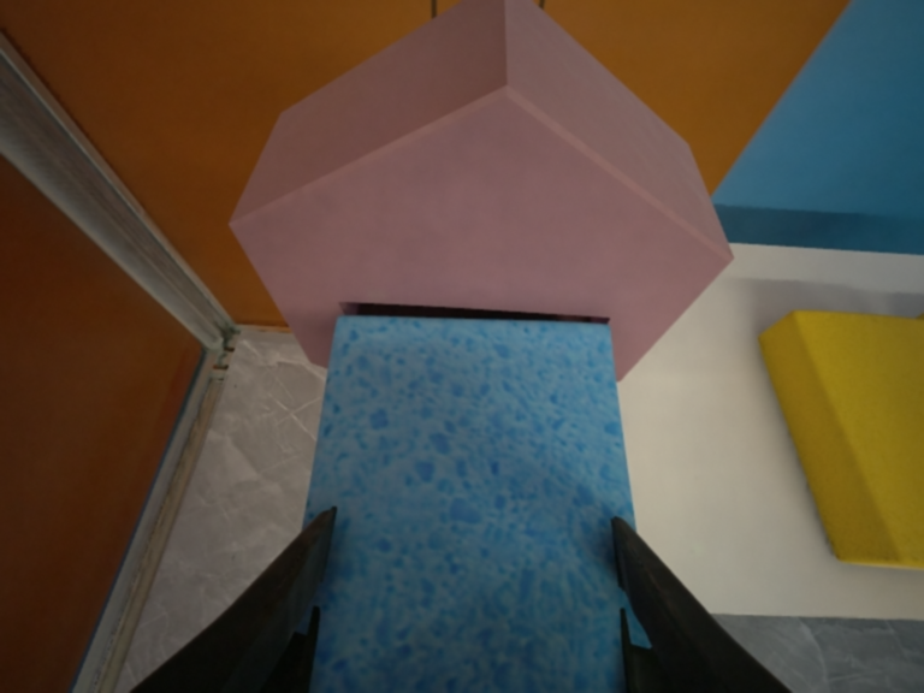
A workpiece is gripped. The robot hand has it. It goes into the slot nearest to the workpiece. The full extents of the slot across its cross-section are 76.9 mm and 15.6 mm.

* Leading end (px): [470, 327]
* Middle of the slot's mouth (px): [473, 324]
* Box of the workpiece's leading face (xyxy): [338, 312, 608, 341]
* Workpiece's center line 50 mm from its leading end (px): [465, 512]
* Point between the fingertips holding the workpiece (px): [471, 529]
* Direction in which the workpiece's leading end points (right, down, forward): [0.03, -0.91, 0.41]
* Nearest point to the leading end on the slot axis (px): [473, 327]
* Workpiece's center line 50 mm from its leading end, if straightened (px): [464, 509]
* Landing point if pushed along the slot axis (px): [471, 324]
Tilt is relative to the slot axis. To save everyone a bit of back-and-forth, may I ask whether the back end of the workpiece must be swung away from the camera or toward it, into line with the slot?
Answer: Toward
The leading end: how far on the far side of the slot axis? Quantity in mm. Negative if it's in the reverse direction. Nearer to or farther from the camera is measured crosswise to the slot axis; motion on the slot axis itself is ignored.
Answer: 0.0
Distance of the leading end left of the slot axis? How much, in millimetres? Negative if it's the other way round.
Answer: 0.8
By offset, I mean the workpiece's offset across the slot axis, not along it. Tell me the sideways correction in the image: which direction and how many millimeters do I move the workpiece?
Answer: Right, 0.8 mm
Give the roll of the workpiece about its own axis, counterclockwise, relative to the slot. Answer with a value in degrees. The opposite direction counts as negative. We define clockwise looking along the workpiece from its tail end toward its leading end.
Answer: 4
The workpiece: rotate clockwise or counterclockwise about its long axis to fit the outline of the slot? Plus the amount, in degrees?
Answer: Clockwise, 4 deg
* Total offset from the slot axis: 0.8 mm
